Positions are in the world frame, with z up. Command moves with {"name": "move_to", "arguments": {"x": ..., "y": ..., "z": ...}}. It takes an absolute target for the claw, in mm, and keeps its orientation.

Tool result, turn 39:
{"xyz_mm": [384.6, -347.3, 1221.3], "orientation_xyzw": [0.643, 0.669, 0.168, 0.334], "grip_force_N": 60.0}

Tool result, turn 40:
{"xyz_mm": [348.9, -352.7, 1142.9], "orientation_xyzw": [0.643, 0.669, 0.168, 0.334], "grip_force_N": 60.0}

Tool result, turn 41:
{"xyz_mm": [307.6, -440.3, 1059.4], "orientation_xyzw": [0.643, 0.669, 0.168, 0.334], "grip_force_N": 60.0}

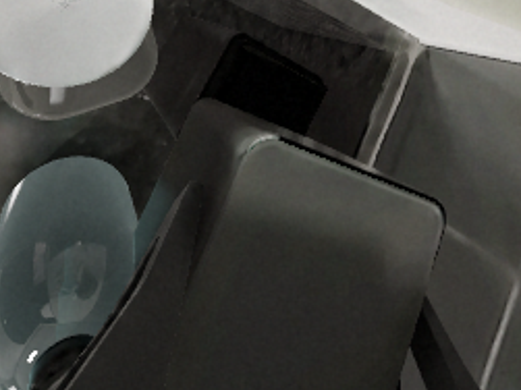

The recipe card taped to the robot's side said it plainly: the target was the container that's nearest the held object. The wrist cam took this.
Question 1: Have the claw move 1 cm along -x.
{"name": "move_to", "arguments": {"x": 297.6, "y": -440.3, "z": 1059.4}}
